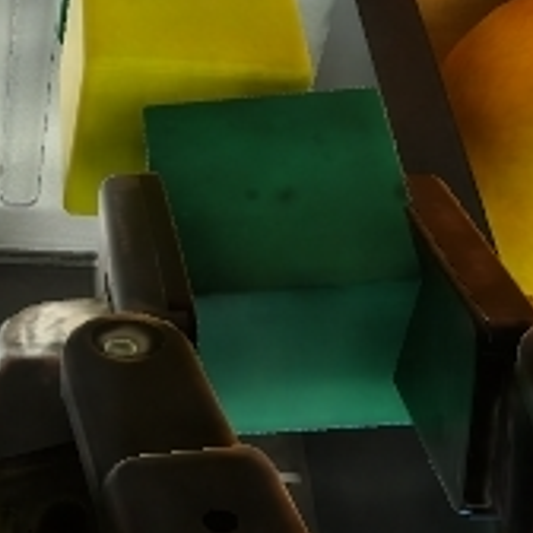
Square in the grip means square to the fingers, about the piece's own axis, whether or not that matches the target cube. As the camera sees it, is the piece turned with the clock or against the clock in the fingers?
against
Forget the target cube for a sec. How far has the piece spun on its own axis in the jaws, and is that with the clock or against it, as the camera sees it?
7 degrees against the clock
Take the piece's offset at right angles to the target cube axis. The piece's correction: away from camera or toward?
Toward the camera.
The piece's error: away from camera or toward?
Away from the camera.
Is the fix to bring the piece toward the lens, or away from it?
Toward the lens, 3.5 mm.
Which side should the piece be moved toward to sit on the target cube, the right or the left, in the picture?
left
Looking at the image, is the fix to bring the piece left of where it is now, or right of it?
The fix is to bring it left.
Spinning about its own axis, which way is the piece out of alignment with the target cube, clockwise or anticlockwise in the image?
It's out anticlockwise.
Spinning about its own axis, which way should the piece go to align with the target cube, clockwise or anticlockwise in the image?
It should go clockwise.
